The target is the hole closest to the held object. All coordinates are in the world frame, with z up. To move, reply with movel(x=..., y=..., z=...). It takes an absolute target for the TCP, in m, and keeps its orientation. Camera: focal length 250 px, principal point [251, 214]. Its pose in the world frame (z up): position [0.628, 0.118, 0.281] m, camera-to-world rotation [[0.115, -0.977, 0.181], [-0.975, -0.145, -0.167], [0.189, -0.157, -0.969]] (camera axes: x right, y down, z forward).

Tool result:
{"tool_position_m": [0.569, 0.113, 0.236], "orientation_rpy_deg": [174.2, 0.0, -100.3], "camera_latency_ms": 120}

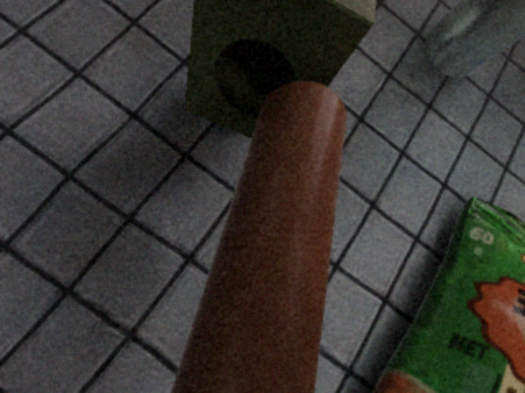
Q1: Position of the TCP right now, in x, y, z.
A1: [0.569, 0.113, 0.236]
